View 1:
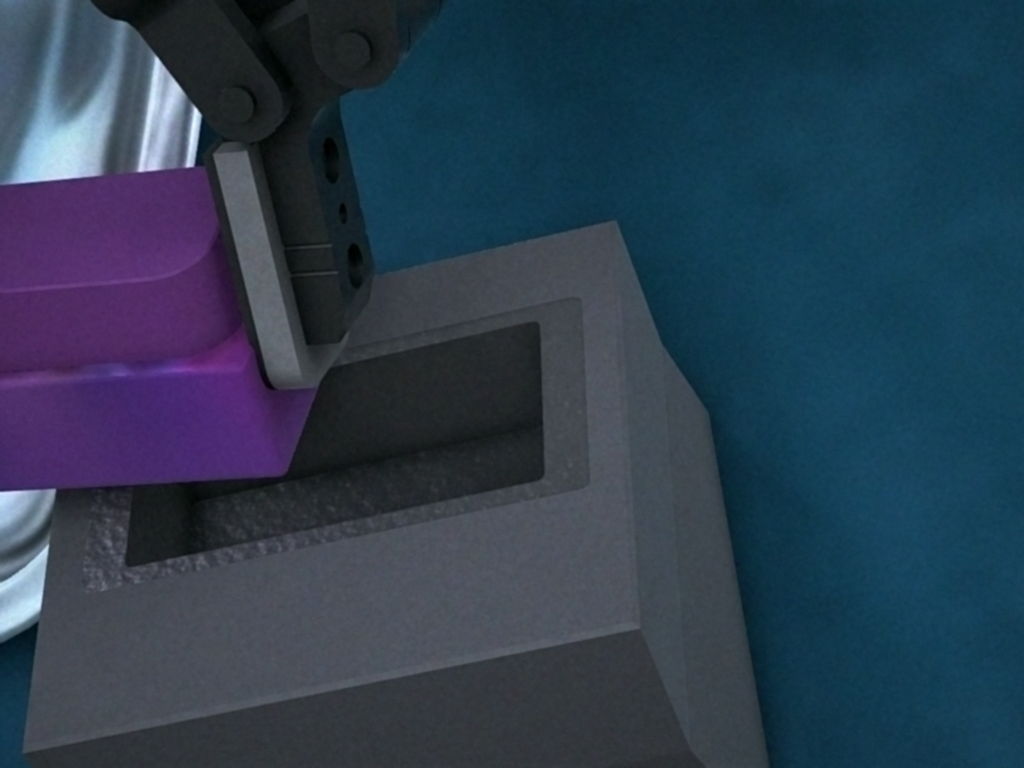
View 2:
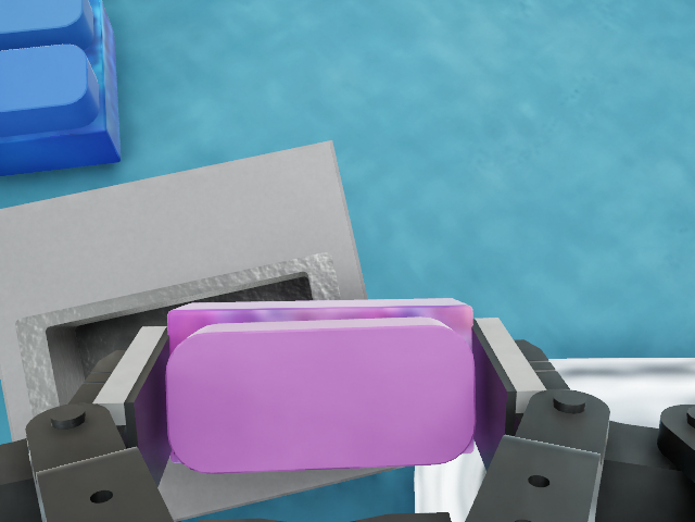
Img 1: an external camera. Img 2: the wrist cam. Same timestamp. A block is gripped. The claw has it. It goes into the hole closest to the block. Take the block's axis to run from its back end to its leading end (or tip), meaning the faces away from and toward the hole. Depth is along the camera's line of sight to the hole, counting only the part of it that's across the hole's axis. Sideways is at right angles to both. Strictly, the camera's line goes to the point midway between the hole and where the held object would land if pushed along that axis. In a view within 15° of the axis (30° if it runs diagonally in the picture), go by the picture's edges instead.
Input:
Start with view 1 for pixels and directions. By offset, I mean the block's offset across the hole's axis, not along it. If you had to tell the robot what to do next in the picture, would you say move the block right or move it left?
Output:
I'd say move it right.
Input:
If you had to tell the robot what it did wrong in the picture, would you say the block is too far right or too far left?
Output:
I'd say it's too far left.
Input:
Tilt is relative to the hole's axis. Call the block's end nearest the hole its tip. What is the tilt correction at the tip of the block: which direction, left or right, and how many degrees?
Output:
Right, 3°
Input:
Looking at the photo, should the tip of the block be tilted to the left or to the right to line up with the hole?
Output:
To the right.
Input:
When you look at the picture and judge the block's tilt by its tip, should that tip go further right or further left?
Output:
The tip should go further right.
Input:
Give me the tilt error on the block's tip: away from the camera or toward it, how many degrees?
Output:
Toward the camera, 4°
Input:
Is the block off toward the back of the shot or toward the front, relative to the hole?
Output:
Toward the back
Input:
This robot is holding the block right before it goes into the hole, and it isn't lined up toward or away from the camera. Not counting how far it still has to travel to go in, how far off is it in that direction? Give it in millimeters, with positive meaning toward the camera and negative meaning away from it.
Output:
-18 mm
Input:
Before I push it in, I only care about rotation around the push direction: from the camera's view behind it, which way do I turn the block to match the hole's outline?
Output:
Counterclockwise
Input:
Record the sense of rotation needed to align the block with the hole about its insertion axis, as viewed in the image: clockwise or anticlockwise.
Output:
anticlockwise
